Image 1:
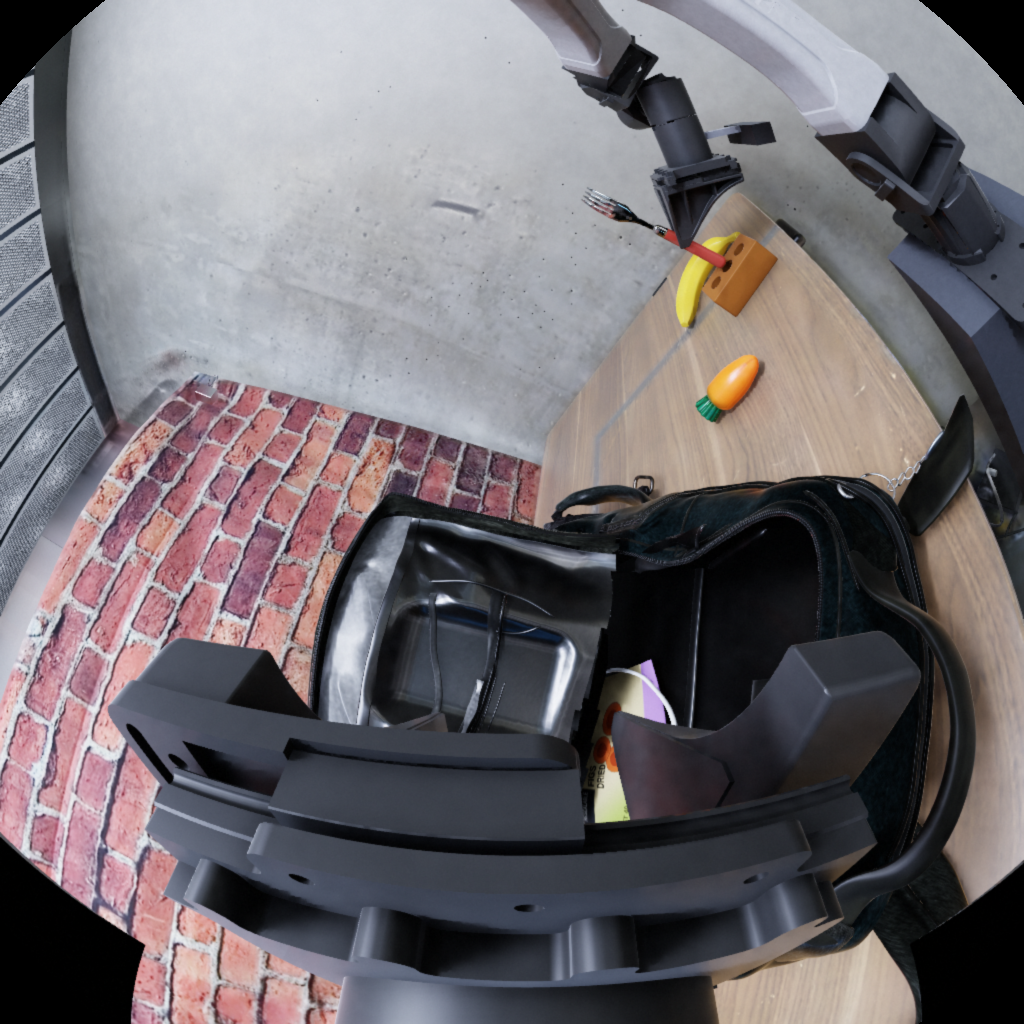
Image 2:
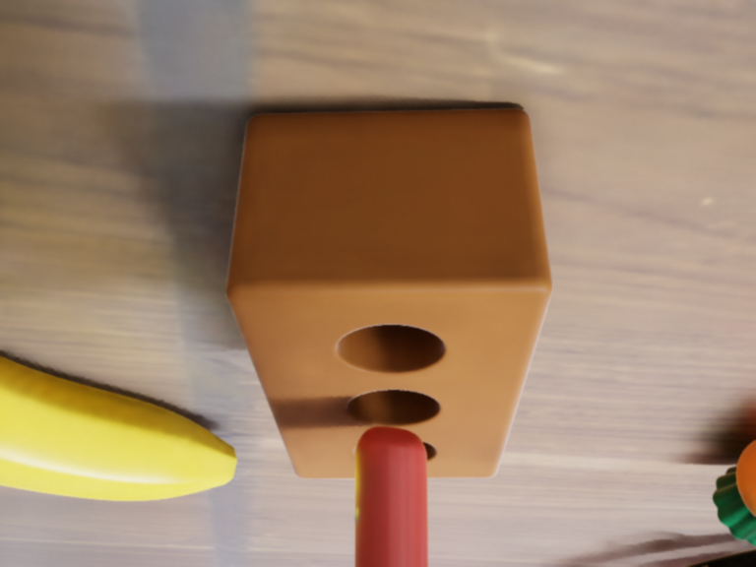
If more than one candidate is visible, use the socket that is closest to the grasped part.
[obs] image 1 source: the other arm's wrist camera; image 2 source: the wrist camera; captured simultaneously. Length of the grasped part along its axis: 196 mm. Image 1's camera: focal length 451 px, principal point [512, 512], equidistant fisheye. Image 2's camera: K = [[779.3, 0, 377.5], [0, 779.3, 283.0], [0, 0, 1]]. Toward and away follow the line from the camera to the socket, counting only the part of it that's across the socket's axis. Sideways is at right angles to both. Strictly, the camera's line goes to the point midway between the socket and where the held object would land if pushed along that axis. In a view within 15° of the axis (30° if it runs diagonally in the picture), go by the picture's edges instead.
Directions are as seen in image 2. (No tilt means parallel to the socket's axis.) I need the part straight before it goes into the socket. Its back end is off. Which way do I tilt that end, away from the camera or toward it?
Toward the camera.
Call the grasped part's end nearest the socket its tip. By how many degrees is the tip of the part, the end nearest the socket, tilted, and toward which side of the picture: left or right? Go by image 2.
5° to the right
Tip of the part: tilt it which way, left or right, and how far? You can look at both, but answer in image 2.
5° to the left
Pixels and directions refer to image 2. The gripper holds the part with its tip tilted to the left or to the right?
The tip is tilted to the right.
